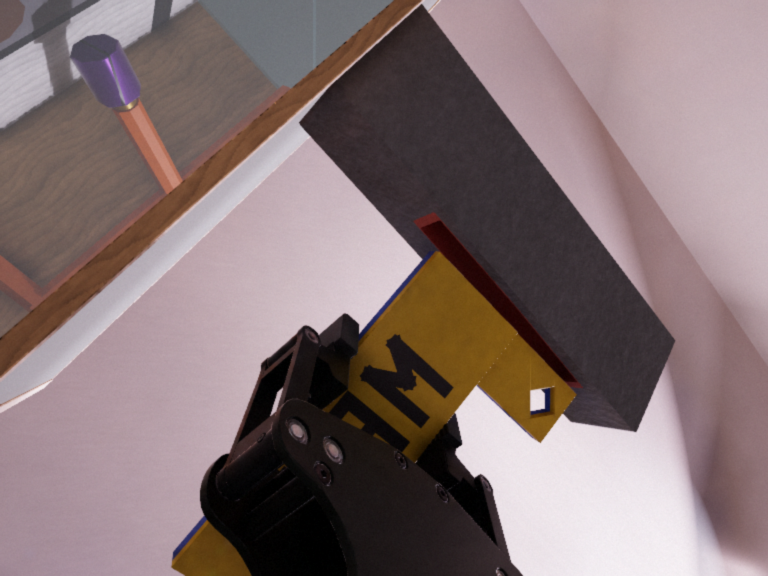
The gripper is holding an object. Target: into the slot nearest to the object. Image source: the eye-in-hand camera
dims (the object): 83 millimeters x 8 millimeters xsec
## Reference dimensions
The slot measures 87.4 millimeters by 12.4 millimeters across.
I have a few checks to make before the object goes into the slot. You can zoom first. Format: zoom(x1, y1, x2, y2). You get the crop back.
zoom(290, 100, 670, 480)
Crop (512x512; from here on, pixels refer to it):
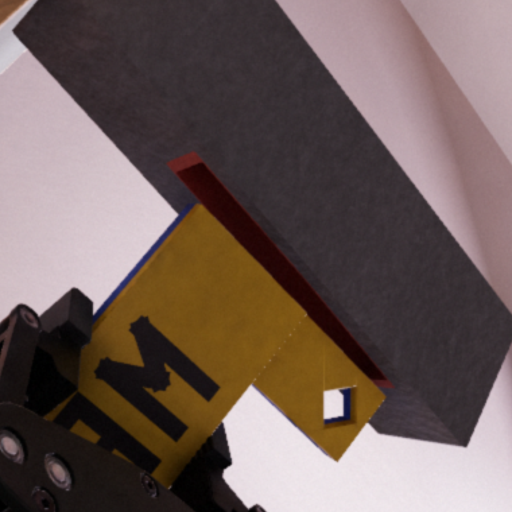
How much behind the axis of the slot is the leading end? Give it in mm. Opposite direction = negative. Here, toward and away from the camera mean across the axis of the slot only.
0.3
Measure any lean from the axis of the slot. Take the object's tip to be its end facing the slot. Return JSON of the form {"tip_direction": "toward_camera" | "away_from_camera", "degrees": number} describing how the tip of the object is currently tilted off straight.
{"tip_direction": "toward_camera", "degrees": 14}
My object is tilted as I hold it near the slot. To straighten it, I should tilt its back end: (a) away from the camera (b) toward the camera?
b
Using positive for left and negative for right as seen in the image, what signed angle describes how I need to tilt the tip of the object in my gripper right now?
6°
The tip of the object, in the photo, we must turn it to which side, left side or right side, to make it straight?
left
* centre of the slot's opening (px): (287, 280)
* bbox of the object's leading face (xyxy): [189, 202, 386, 396]
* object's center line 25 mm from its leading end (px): (237, 375)
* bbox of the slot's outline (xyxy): [176, 165, 385, 379]
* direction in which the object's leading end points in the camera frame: [0.64, -0.75, 0.15]
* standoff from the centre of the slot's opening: 5.6 mm
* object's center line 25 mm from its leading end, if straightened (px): (249, 377)
